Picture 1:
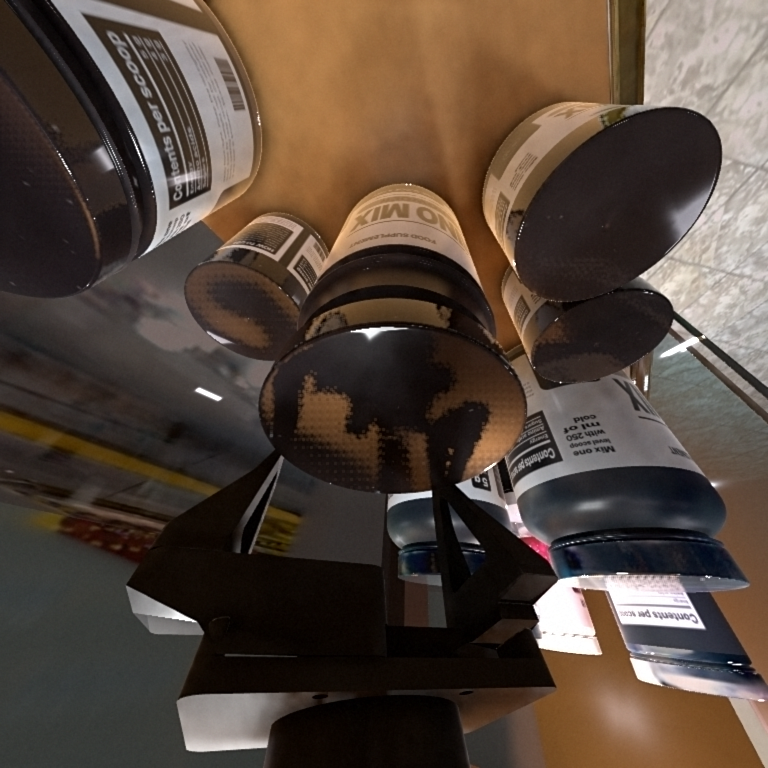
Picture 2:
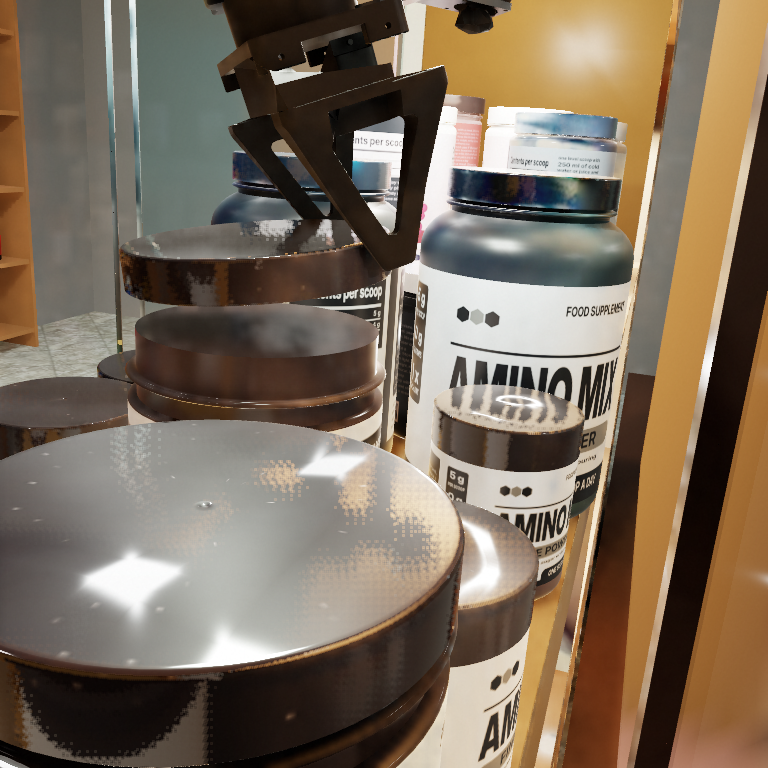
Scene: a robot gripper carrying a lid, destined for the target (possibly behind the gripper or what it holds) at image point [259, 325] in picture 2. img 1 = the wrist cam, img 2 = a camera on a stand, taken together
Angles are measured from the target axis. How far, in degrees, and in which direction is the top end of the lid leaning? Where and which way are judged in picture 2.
6° to the left

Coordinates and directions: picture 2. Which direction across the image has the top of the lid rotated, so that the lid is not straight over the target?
Left

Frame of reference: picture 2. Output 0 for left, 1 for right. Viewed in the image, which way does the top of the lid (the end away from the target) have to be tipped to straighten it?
1
